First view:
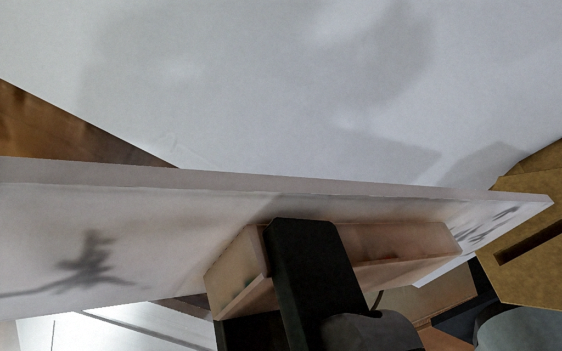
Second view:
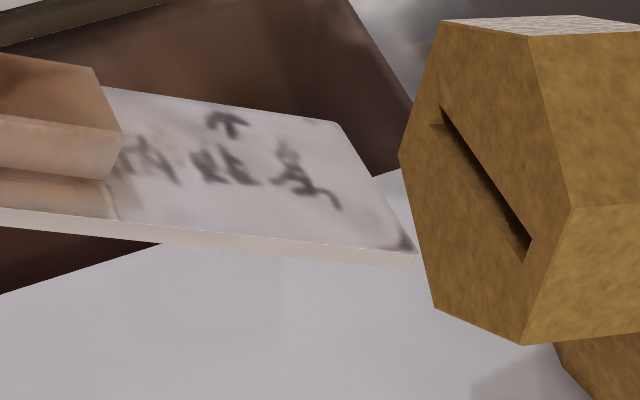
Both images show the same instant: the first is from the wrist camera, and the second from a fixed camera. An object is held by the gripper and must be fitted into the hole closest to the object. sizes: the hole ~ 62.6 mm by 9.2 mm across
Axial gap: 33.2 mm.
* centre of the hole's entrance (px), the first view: (539, 236)
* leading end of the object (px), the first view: (504, 227)
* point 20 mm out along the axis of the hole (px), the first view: (521, 231)
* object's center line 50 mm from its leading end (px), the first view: (461, 229)
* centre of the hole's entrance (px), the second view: (478, 179)
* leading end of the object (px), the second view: (374, 194)
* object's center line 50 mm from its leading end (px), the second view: (217, 172)
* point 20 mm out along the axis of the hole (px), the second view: (415, 183)
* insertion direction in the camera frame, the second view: [0.90, -0.07, 0.43]
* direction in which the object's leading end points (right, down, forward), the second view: [0.83, 0.11, 0.54]
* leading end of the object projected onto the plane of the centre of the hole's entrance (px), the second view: (479, 185)
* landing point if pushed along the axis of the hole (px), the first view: (535, 236)

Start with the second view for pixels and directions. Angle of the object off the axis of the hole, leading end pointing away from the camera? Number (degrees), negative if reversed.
8

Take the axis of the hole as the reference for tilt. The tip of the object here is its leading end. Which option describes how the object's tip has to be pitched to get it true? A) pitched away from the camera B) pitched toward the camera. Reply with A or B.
B

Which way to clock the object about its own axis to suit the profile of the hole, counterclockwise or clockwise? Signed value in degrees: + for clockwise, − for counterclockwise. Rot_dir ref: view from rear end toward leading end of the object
1
